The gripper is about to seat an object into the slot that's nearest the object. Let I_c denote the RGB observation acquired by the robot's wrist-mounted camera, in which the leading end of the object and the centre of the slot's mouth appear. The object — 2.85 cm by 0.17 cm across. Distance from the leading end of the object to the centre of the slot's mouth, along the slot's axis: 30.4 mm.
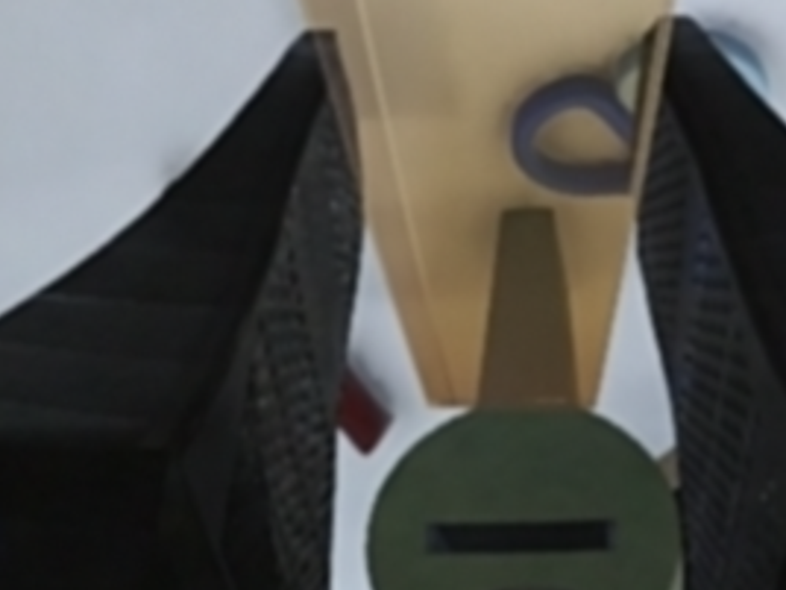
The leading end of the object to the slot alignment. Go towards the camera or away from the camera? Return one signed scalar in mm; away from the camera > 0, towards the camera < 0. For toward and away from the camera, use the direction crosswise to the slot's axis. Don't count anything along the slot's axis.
-12.7
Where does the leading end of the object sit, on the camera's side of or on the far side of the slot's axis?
Far side
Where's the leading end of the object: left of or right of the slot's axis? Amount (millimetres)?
Right, 6.9 mm
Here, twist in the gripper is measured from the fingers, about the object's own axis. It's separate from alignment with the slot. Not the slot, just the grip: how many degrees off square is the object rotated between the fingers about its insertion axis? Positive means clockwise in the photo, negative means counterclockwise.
2°
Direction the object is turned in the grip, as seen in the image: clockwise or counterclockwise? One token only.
clockwise
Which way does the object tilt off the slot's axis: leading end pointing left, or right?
Left
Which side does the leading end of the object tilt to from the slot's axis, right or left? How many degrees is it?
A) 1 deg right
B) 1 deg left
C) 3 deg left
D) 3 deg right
C
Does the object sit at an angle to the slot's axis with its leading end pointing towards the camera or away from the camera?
Away
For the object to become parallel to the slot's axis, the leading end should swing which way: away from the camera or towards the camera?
Towards
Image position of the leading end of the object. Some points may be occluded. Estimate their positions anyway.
[511, 405]
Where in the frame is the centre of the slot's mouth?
[520, 537]
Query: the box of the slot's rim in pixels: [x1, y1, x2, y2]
[433, 520, 608, 552]
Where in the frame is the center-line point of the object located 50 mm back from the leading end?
[505, 313]
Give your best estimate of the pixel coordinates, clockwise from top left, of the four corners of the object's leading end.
[428, 399], [595, 400], [595, 410], [427, 408]
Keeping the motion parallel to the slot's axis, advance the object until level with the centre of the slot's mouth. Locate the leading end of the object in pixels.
[533, 468]
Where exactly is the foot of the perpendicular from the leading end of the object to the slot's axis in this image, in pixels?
[496, 482]
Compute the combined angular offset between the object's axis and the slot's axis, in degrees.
12 deg
